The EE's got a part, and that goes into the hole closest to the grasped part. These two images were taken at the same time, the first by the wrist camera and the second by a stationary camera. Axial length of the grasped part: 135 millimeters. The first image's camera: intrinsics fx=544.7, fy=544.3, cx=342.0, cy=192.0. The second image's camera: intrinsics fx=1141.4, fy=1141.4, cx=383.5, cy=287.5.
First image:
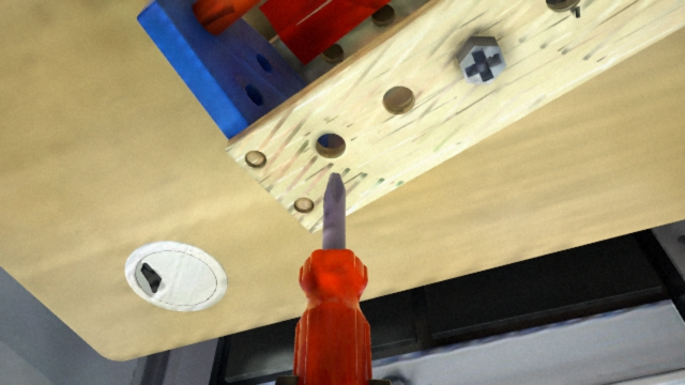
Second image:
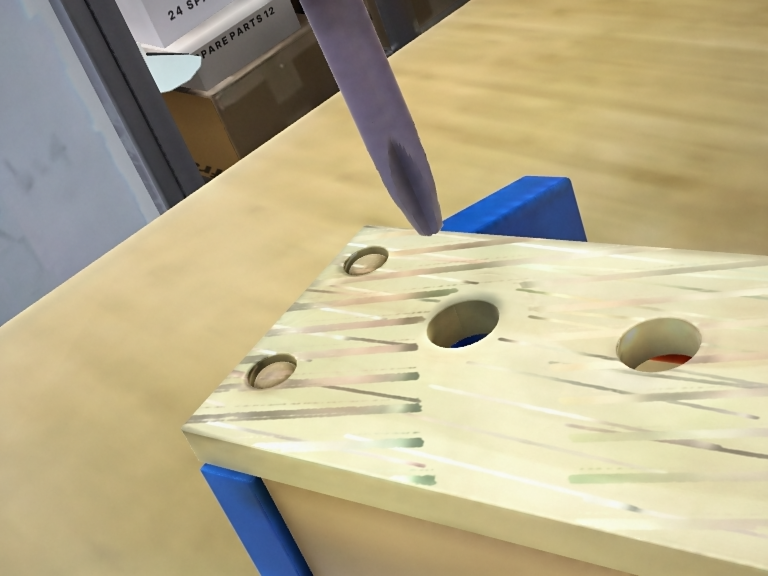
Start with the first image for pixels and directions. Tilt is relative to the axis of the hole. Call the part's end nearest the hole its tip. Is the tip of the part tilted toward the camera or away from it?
toward

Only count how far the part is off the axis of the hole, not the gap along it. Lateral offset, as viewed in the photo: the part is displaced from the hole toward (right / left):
Right

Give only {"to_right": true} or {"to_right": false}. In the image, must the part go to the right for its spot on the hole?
{"to_right": false}
